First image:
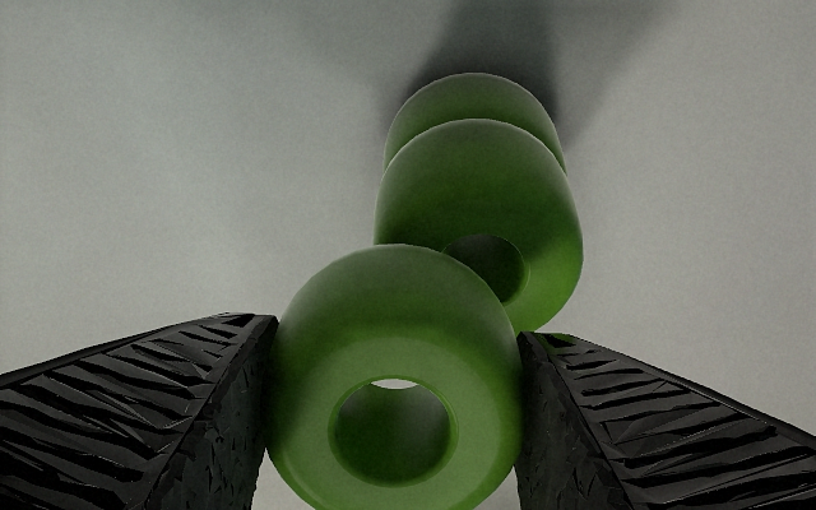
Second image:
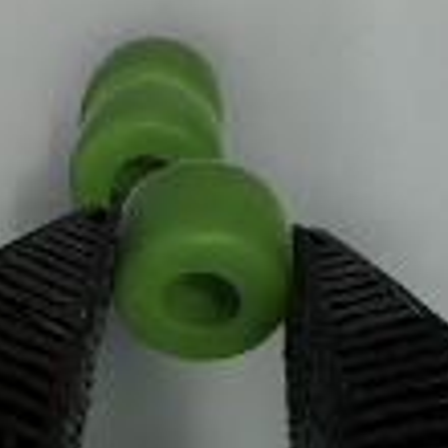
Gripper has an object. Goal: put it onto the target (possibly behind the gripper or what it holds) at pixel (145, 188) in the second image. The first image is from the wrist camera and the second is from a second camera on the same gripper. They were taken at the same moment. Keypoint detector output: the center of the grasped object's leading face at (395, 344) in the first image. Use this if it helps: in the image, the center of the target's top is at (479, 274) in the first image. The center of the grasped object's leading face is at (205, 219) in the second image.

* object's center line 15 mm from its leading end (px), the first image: (393, 410)
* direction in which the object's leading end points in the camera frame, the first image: [0.00, -0.38, 0.93]
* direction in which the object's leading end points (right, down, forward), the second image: [0.01, -0.52, 0.85]
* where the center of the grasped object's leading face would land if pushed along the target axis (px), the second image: (207, 185)
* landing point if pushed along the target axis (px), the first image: (396, 282)

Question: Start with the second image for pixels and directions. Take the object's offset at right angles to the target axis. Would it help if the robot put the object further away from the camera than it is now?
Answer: Yes

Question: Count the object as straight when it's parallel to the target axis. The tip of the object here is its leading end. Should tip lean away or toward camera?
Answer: away

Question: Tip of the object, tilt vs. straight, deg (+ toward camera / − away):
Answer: 13°

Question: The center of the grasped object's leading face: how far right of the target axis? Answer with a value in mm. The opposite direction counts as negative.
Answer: +10.7

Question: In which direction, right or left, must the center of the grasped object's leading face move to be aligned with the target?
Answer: left

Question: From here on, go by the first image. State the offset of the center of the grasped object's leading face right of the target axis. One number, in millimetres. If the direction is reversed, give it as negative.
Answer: -10.8
